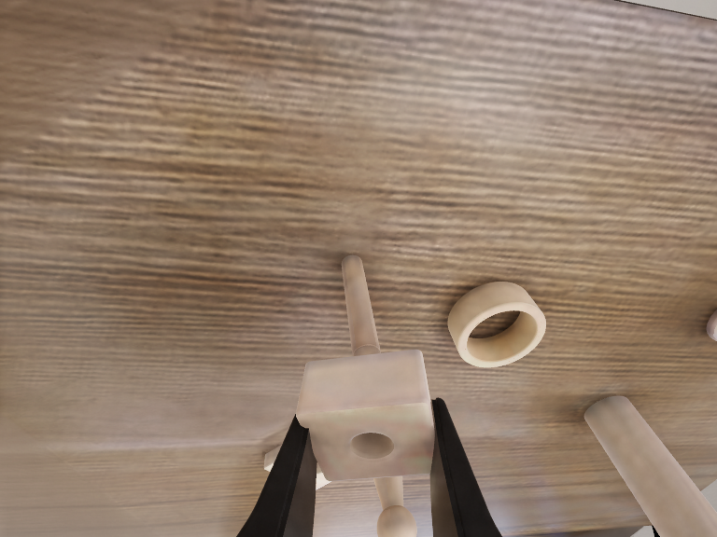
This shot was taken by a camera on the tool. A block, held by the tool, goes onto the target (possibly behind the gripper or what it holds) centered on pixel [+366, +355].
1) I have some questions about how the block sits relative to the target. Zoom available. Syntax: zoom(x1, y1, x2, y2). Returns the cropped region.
zoom(290, 310, 490, 510)
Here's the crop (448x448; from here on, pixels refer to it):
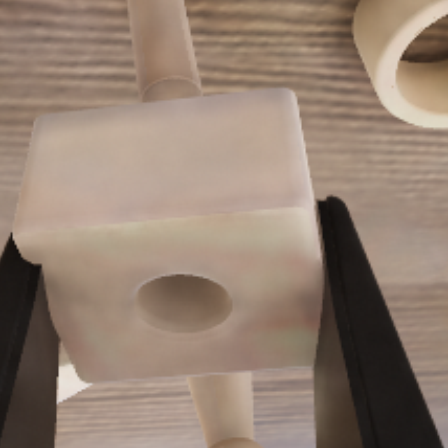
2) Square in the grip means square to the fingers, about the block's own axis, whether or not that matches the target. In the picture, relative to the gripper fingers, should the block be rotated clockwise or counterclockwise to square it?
It should be rotated clockwise.
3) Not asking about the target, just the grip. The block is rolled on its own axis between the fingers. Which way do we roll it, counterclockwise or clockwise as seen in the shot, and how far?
Clockwise, 10°
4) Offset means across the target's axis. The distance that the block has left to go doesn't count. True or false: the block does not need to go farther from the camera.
False
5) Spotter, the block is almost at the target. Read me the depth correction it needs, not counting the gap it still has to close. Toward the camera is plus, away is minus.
-2.1 mm
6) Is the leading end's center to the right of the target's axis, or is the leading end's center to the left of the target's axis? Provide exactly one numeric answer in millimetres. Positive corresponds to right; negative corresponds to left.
-0.2
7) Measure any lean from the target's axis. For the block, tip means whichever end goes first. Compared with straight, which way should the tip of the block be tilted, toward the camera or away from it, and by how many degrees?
Toward the camera, 4°
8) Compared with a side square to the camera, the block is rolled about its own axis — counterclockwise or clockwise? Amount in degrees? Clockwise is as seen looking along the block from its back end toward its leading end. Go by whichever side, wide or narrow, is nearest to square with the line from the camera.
Counterclockwise, 11°
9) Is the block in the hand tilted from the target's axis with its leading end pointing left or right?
Right
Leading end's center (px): x=184, y=182
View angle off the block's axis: 51°
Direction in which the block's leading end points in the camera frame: [0.04, -0.54, 0.84]
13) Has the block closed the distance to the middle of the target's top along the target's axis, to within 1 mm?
No
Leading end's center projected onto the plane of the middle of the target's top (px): x=168, y=90
